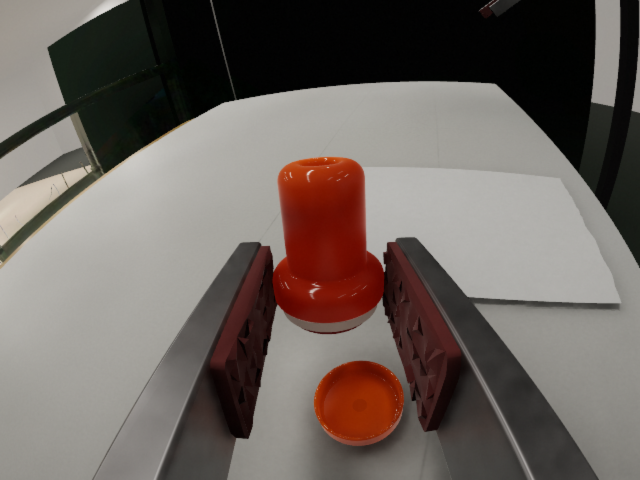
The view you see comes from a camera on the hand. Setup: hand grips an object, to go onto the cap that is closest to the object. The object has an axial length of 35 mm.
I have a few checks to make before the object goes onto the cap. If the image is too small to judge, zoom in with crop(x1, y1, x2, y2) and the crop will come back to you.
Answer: crop(160, 90, 550, 480)
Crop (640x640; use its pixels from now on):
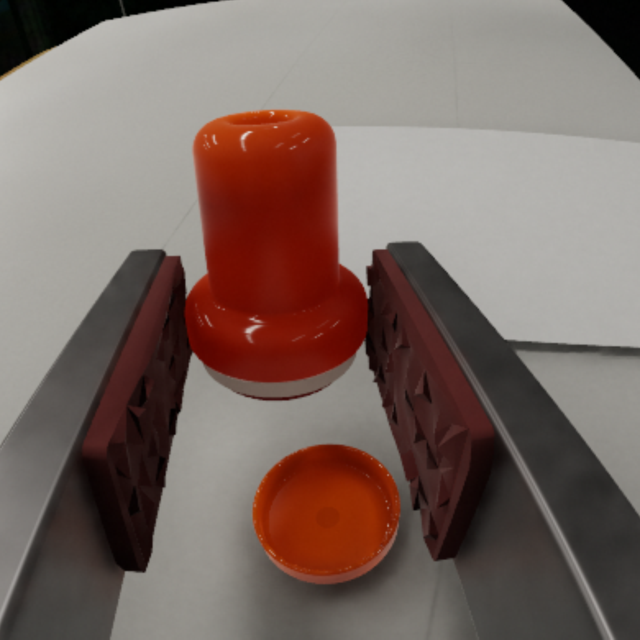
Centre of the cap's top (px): (325, 505)
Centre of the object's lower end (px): (279, 356)
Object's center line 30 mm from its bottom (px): (265, 159)
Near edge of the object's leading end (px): (291, 404)
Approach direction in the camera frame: [0.17, 0.78, 0.60]
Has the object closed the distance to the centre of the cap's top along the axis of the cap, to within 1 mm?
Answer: No
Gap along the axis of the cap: 2.43 cm
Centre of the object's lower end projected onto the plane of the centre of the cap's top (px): (298, 438)
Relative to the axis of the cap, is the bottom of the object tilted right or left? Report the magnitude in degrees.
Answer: Left, 7°
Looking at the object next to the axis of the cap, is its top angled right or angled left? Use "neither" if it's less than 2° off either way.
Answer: Right
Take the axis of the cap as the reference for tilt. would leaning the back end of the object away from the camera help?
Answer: no
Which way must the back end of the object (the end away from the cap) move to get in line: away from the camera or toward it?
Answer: Toward it
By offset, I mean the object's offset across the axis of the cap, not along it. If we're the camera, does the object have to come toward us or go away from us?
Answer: toward us
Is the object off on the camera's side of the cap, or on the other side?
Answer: the other side
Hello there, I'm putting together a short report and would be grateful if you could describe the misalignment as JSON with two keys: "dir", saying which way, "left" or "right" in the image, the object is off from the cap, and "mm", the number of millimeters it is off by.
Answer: {"dir": "left", "mm": 2.2}
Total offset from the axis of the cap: 1.48 cm
